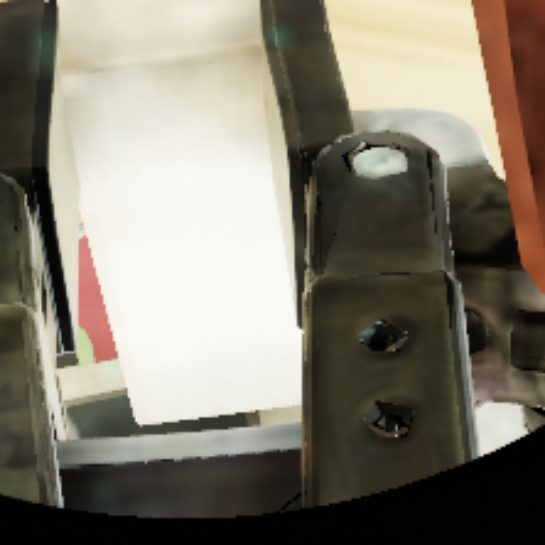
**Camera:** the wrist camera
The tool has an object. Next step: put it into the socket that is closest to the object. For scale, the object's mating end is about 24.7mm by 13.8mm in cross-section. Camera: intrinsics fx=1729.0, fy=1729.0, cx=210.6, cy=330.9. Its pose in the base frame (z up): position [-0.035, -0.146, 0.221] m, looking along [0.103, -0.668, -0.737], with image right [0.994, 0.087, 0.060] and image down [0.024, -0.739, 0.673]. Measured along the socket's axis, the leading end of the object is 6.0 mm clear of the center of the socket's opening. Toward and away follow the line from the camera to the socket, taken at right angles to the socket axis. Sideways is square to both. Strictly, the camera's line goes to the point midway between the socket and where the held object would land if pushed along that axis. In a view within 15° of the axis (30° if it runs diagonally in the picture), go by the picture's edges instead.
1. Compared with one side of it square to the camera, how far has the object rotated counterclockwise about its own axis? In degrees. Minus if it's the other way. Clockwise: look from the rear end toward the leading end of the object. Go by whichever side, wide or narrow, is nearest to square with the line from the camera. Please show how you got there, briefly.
Across its leading end, its midline runs from (133, 386) to (304, 363)
Square to the camera, that would run from (133, 389) to (303, 360)
So it's rolled about 3° clockwise
=> -3
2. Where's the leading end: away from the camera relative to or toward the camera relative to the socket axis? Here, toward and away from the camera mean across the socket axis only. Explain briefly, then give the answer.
Leading end at (218, 375), socket at (156, 438)
Gap along the axis ≈ 6.0 mm
Pushed straight in, it lands at (226, 393)
Its miss has a component of 11.5 px away from the camera
Scale that way ≈ 6.07 px/mm
Offset = 11.5 / 6.07 = 1.9 mm
=> Away
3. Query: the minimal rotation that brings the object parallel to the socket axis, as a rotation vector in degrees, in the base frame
[4, -1, 6]
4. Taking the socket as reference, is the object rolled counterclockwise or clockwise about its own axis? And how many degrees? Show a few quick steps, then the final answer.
Across its leading end, its midline runs from (133, 386) to (304, 363)
Matched to the socket, that would run from (133, 387) to (304, 362)
So it's rolled about 1° clockwise
=> Clockwise, 1°
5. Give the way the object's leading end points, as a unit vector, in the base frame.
[0.19, -0.95, -0.25]
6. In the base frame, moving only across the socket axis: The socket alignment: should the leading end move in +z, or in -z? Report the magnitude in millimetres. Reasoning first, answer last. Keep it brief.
Move right ≈ -11.9 mm, along [0.90, 0.37, -0.25]
Move away from the camera ≈ -1.9 mm, along [-0.34, 0.21, -0.92]
z: -11.9 × -0.25 + -1.9 × -0.92 = 4.7 mm
=> +z, 4.7 mm
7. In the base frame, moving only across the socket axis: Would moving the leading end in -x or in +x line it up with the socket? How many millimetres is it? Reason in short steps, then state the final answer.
Move right ≈ -11.9 mm, along [0.90, 0.37, -0.25]
Move away from the camera ≈ -1.9 mm, along [-0.34, 0.21, -0.92]
x: -11.9 × 0.9 + -1.9 × -0.34 = -10.1 mm
=> -x, 10.1 mm
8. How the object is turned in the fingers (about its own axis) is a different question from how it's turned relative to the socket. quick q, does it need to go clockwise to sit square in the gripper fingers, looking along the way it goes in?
yes
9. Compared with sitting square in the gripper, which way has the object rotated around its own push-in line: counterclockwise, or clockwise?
It has rotated counterclockwise, by 2 degrees.
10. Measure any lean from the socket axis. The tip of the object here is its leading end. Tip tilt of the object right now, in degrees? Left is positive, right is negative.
+6°
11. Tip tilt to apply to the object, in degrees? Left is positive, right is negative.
-6°
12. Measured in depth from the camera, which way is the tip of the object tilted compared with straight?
Toward the camera
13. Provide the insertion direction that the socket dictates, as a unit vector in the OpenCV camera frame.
[0.19, 0.47, 0.86]
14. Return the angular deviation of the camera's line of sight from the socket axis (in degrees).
28°
